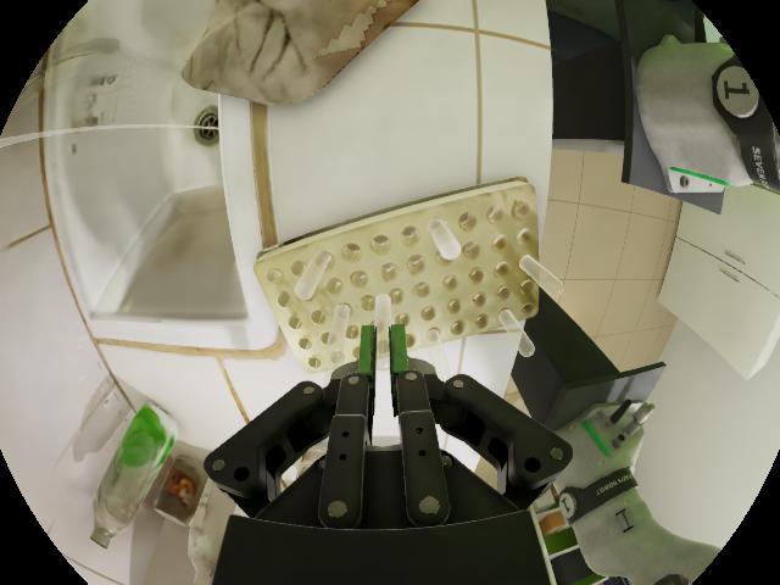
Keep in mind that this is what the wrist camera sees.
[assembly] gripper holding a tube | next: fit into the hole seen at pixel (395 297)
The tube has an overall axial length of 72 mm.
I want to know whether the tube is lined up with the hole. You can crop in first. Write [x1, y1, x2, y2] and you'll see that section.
[310, 250, 440, 380]
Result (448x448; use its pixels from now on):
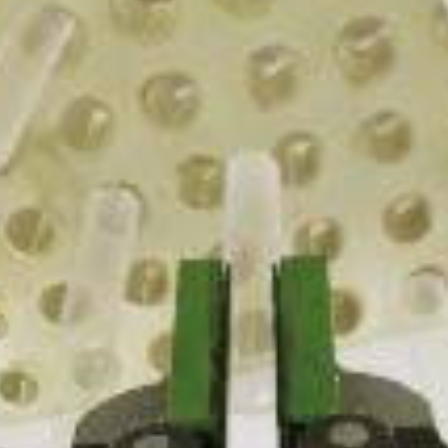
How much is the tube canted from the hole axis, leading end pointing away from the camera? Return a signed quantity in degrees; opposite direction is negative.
1
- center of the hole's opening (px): [295, 163]
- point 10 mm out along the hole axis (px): [297, 185]
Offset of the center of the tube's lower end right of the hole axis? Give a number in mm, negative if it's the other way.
-9.1
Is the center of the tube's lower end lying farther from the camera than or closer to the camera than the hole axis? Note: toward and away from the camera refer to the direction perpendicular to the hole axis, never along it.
closer
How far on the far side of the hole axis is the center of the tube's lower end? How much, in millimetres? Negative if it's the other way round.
-3.7
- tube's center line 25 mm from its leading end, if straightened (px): [253, 239]
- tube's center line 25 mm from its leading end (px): [253, 237]
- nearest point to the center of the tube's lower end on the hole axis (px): [297, 188]
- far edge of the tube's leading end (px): [254, 199]
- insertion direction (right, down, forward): [-0.03, -0.45, 0.89]
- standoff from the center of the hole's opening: 11.4 mm
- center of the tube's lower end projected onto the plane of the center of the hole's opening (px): [252, 150]
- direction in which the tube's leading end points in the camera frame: [-0.02, -0.43, 0.90]
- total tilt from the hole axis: 1°
